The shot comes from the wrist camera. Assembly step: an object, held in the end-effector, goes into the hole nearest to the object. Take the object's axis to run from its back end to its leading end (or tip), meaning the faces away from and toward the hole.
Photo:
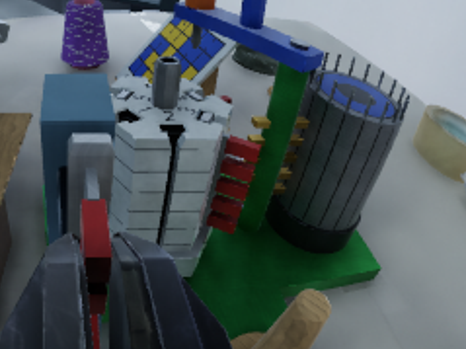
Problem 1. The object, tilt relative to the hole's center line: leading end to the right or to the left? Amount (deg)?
Left, 1°
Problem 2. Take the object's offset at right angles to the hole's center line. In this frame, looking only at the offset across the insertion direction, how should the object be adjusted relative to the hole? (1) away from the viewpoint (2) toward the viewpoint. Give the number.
1
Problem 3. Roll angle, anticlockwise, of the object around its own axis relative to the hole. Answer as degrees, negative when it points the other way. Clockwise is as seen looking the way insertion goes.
-1
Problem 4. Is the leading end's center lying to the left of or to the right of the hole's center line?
Right
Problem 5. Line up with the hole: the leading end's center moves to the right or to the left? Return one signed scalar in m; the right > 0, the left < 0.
-0.003
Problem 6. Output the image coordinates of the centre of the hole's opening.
(77, 255)
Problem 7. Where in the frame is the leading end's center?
(85, 237)
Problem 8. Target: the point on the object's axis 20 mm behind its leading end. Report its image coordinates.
(88, 286)
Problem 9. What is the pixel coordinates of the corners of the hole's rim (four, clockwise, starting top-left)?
(56, 166), (97, 165), (91, 315), (63, 315)
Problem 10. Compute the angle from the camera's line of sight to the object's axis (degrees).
47°
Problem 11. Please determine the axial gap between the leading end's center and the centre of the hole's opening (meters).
0.008 m
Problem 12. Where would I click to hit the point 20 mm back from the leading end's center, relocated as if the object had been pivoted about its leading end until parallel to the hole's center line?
(87, 285)
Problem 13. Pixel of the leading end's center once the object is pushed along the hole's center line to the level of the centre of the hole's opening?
(85, 220)
